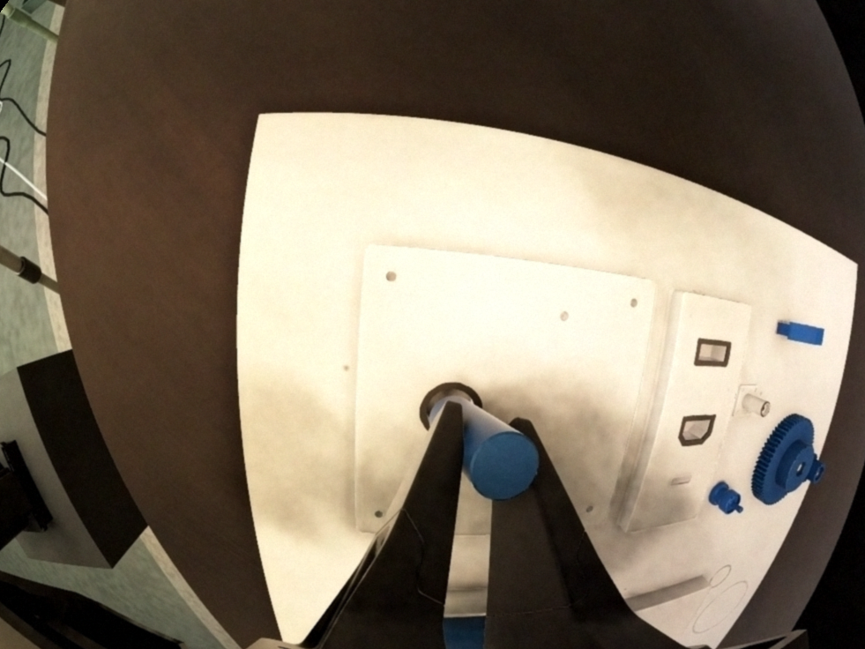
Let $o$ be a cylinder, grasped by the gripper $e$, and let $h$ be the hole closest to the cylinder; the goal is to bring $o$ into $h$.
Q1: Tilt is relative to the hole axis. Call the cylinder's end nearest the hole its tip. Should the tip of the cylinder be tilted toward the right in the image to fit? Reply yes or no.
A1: yes
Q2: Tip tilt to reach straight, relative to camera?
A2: 7° toward the camera.
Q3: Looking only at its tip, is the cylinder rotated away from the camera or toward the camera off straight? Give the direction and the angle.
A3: Away from the camera, 7°
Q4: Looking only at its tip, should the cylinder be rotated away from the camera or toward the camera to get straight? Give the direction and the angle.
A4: Toward the camera, 7°
